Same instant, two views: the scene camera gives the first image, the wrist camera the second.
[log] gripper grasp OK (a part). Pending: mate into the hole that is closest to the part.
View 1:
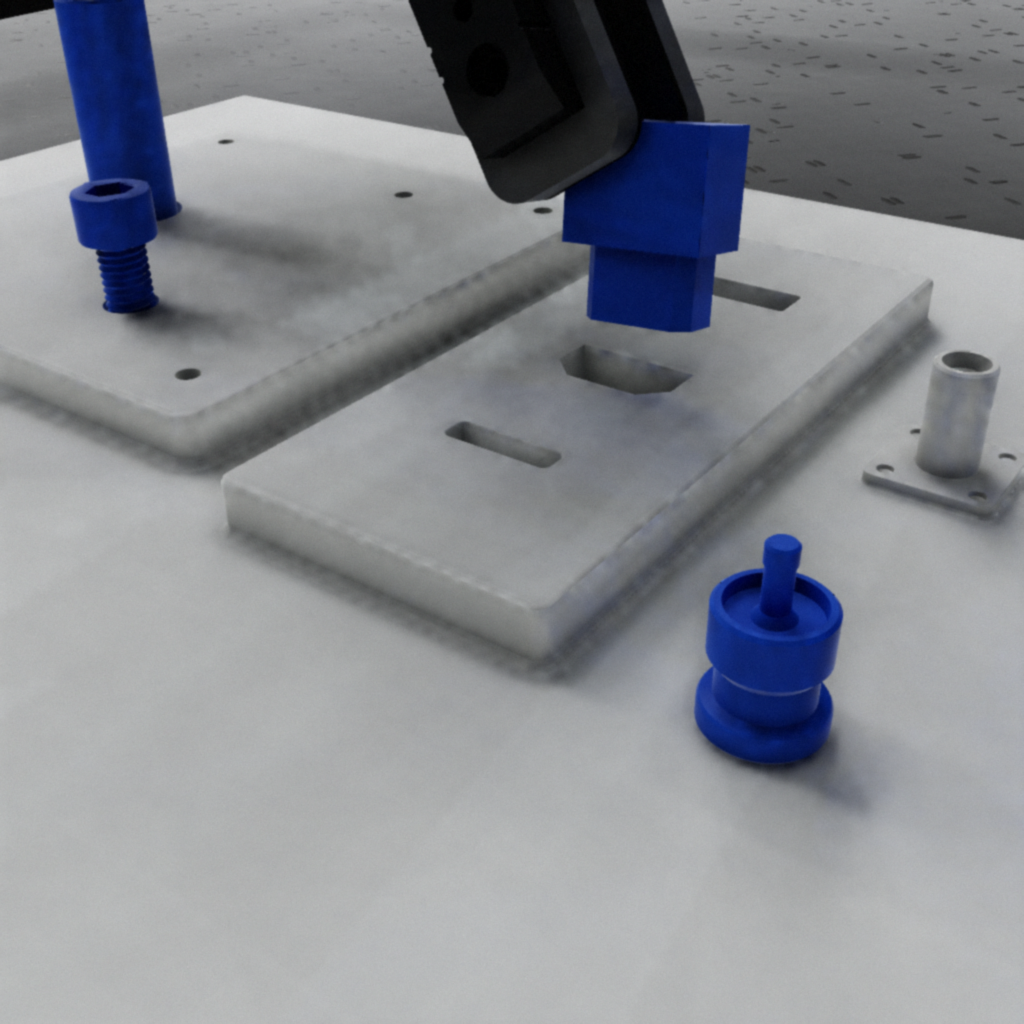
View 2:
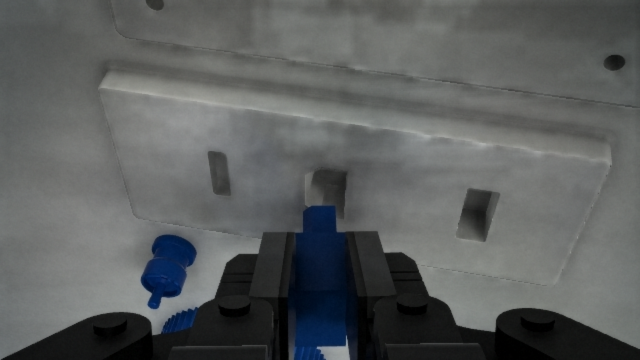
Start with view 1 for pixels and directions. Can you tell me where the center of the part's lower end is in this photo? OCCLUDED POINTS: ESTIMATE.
(643, 322)
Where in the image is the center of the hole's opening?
(619, 370)
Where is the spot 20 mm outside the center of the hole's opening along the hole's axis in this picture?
(624, 236)
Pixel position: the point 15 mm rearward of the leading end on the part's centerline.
(651, 211)
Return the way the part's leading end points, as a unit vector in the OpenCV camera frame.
[-0.04, 0.94, 0.33]
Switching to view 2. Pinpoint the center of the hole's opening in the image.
(325, 193)
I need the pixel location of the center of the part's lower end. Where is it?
(318, 228)
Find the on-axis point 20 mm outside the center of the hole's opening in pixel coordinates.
(309, 258)
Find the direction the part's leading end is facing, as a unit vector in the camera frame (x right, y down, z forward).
[-0.02, -0.70, 0.72]
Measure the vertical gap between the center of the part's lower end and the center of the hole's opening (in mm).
8.4
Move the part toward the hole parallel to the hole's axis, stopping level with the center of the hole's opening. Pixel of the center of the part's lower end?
(325, 202)
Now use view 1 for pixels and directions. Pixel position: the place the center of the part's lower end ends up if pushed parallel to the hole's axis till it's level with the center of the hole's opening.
(641, 377)
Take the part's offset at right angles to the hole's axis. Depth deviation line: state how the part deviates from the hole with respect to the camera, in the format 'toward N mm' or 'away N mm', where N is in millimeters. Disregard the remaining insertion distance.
toward 1.9 mm
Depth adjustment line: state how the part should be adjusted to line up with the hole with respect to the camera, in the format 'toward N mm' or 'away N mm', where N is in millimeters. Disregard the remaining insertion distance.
away 1.9 mm
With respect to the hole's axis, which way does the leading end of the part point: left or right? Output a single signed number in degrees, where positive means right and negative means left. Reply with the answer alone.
-2
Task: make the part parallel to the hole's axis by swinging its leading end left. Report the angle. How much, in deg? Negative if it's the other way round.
-2
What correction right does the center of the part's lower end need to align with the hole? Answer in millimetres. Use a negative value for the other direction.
-3.1
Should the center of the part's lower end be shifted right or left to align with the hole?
Left
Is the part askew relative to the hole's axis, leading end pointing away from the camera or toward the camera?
Toward
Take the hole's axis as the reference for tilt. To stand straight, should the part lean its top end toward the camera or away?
toward
